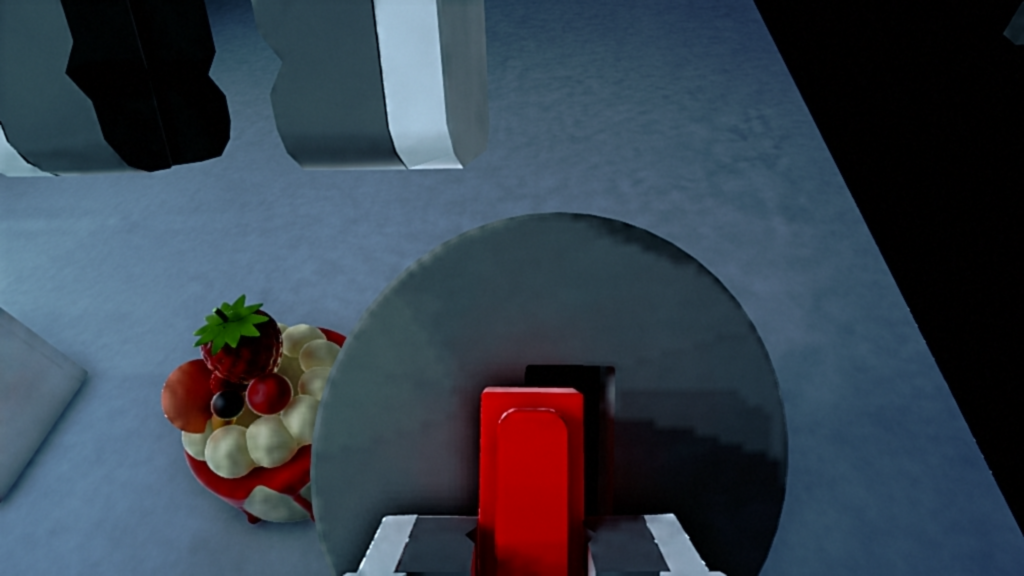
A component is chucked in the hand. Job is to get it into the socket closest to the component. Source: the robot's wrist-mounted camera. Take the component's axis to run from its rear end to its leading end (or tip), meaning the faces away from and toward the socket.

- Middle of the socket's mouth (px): (568,456)
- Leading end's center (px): (529,481)
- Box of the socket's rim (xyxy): [520, 364, 615, 551]
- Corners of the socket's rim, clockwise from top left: (525,364), (615,366), (611,547), (520,551)
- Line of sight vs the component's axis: 12.8°
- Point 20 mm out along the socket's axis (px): (607,492)
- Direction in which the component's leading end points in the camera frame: [0.00, 0.13, 0.99]
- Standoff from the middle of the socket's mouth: 3 mm
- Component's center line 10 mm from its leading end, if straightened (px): (542,501)
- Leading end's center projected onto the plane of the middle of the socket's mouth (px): (526,477)
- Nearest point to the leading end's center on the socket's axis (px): (573,460)
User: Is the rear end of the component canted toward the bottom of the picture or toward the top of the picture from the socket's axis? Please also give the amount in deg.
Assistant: 4.1° up
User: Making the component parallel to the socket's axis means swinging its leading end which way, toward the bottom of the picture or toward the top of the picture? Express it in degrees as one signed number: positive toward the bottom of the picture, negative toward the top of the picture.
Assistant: -4.1
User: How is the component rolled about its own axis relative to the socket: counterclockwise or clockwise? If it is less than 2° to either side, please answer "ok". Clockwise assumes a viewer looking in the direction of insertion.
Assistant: ok
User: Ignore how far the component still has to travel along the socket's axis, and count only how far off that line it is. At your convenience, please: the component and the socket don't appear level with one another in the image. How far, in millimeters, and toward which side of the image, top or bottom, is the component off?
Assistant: Toward the bottom, 3 mm
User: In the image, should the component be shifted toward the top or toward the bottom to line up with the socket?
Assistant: Toward the top
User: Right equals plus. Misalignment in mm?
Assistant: -8 mm
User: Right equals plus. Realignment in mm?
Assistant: 8 mm
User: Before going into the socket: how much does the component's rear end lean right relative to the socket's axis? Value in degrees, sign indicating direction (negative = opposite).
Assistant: -9.7
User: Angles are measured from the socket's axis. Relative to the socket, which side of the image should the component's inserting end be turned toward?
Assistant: Left
